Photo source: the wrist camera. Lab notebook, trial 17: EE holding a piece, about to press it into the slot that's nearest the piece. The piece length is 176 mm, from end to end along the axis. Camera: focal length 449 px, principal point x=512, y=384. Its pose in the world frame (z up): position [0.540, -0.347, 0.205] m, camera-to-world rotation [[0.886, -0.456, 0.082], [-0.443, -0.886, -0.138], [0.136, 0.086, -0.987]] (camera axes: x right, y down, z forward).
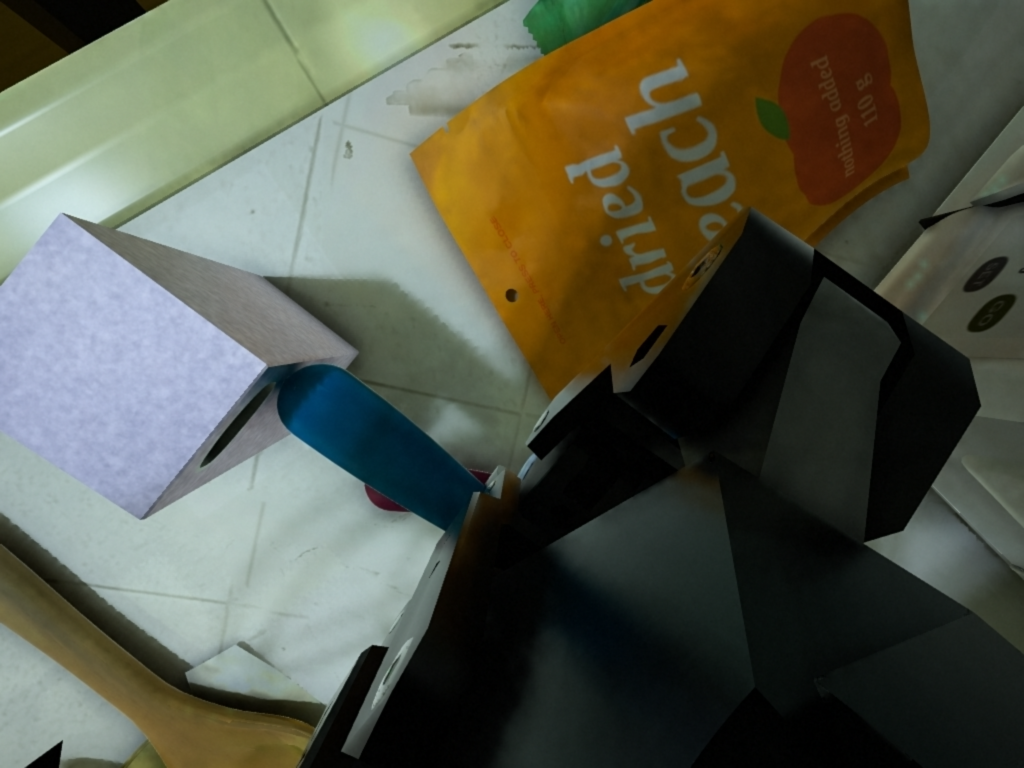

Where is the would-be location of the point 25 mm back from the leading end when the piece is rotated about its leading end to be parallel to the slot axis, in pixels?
x=362, y=434
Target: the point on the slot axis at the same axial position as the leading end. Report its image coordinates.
x=238, y=424
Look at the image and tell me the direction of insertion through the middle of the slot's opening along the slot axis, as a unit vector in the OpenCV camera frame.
[-0.77, -0.62, -0.16]
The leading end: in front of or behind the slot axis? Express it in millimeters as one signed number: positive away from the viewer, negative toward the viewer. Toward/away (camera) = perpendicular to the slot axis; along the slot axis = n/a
4
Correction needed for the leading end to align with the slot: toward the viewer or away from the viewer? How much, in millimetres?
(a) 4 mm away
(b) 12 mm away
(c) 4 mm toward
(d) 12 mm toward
c
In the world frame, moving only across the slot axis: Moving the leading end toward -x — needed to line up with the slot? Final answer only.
Yes
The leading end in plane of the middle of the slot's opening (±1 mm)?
Yes
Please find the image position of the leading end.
x=287, y=379
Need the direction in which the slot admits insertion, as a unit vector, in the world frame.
[-0.41, 0.91, 0.00]
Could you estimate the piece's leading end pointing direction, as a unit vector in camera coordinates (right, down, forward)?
[-0.76, -0.63, -0.18]
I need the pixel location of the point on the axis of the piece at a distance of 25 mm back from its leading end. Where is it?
x=362, y=434
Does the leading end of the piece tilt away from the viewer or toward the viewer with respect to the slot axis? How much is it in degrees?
1° toward
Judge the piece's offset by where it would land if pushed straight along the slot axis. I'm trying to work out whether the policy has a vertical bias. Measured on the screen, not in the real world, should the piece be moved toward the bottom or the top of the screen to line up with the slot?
Bottom
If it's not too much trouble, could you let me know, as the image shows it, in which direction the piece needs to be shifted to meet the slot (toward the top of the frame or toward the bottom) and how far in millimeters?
Toward the bottom of the frame, 16 mm
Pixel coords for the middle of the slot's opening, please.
x=238, y=424
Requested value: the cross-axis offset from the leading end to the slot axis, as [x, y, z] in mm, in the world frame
[-12.5, -5.6, 9.4]
